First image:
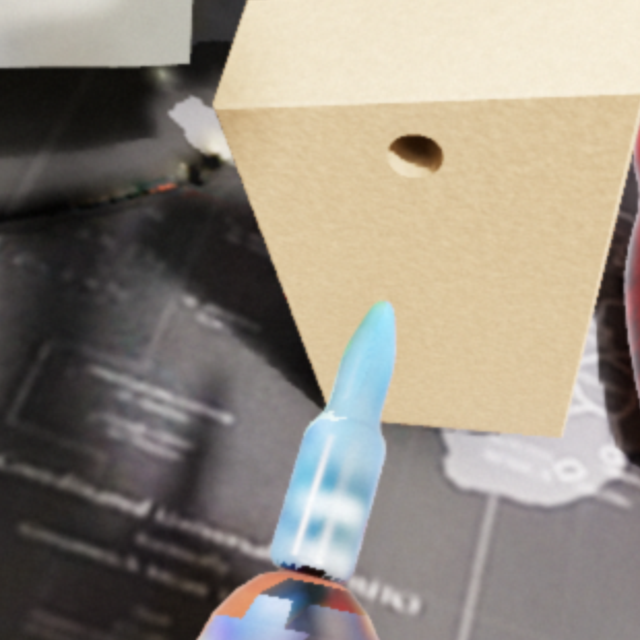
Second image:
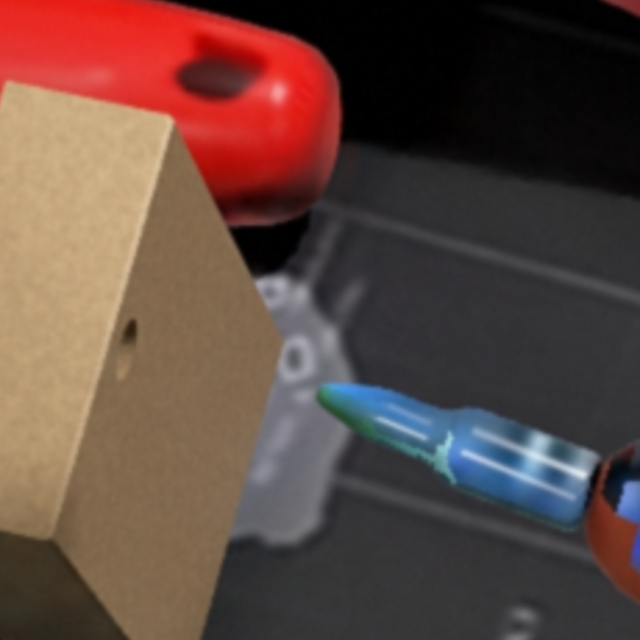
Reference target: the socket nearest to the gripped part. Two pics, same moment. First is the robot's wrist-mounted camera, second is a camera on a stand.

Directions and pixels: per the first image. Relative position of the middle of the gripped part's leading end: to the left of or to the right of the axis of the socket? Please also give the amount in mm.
0 mm

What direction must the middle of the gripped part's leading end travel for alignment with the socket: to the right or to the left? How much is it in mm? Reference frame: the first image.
0 mm

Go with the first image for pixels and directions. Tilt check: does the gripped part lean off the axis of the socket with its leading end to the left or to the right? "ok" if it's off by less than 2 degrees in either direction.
ok

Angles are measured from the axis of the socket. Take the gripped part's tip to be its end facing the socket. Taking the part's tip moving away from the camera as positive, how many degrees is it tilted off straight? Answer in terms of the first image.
-9°

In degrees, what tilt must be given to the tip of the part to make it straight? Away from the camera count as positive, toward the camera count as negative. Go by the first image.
+9°

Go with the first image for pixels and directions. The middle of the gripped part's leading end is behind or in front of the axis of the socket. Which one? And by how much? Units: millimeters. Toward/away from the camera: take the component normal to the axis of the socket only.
0 mm
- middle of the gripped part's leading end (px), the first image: [383, 302]
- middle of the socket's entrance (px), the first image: [414, 156]
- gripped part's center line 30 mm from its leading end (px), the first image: [321, 586]
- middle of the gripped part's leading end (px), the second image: [317, 392]
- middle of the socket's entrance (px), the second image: [126, 349]
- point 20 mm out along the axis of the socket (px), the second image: [315, 391]
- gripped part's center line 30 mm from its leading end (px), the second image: [602, 484]
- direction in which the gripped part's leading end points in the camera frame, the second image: [-0.95, -0.30, 0.08]
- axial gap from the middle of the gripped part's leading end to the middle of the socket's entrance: 20 mm
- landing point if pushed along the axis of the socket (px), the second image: [125, 349]
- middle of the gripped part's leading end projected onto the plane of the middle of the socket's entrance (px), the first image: [413, 154]

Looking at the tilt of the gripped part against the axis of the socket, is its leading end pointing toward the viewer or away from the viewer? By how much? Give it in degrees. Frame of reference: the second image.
toward, 8 degrees

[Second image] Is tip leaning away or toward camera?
toward
